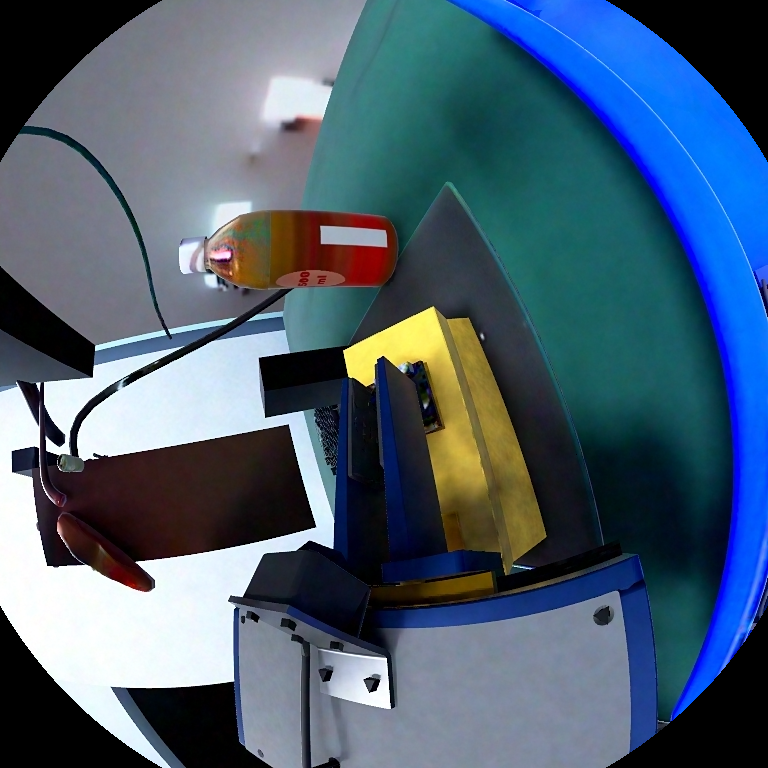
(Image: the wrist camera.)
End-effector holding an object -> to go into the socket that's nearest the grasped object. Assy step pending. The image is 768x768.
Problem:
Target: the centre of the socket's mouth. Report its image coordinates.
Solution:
(405,405)

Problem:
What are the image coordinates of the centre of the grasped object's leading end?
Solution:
(403,405)

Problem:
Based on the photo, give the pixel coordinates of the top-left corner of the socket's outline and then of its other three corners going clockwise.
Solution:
(370,384), (426,361), (445,428), (384,447)

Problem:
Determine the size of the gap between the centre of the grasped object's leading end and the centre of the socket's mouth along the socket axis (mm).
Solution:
1.7 mm

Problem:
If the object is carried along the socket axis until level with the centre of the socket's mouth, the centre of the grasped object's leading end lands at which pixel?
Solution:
(404,405)

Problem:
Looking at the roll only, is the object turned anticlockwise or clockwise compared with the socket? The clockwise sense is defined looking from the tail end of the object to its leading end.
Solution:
Anticlockwise

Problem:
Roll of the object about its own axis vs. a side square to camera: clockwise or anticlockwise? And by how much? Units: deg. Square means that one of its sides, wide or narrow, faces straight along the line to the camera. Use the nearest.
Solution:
Anticlockwise, 31°

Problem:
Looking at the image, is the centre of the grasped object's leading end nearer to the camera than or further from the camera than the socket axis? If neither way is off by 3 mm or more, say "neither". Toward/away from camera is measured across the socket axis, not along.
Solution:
neither

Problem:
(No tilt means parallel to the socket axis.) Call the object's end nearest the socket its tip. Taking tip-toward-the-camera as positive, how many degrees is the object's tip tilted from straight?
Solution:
3 degrees

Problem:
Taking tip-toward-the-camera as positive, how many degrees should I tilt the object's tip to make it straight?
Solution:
-3 degrees
